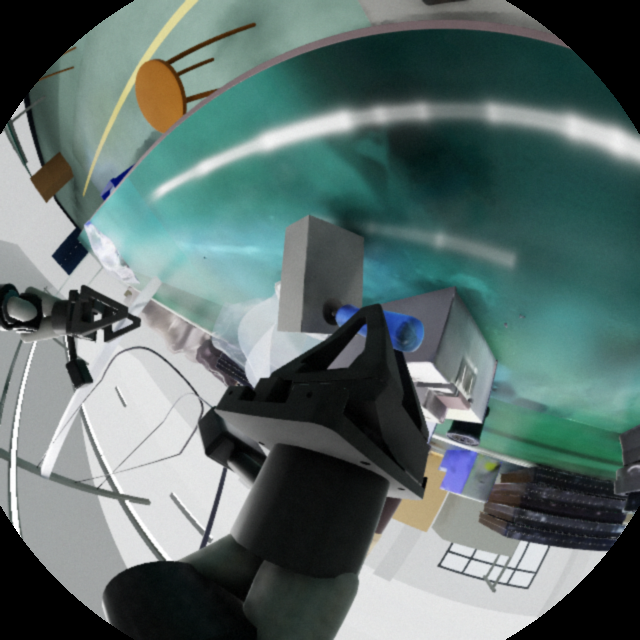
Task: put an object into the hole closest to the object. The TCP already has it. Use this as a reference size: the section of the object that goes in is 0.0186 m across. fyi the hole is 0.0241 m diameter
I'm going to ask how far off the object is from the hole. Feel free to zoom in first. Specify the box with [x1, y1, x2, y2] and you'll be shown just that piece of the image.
[270, 270, 370, 370]
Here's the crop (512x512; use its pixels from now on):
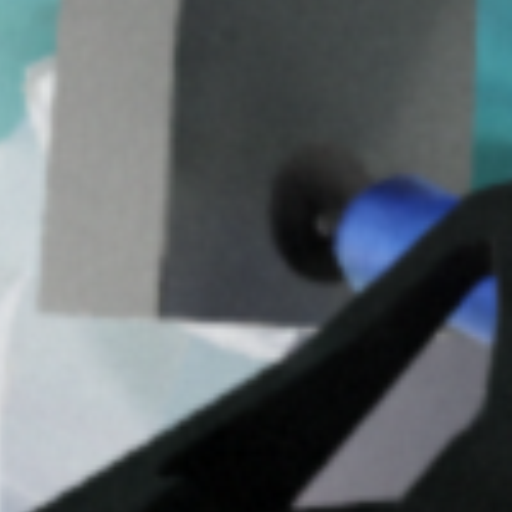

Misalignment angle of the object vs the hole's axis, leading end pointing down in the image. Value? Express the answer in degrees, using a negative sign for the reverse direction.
-10

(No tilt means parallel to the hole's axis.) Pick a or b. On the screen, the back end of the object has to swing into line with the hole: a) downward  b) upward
b

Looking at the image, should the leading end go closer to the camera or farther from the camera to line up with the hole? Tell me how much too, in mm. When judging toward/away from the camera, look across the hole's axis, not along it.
farther, 2.2 mm

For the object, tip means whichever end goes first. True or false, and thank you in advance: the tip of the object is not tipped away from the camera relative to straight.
False

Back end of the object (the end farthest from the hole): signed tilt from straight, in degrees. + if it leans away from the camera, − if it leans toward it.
-10°
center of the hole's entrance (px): [325, 211]
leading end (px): [325, 222]
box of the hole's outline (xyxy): [269, 139, 377, 284]
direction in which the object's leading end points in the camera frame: [-0.49, -0.17, 0.86]
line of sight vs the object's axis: 34°
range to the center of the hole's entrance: 21.6 cm
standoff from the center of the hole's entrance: 2.5 mm
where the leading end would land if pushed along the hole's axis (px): [315, 222]
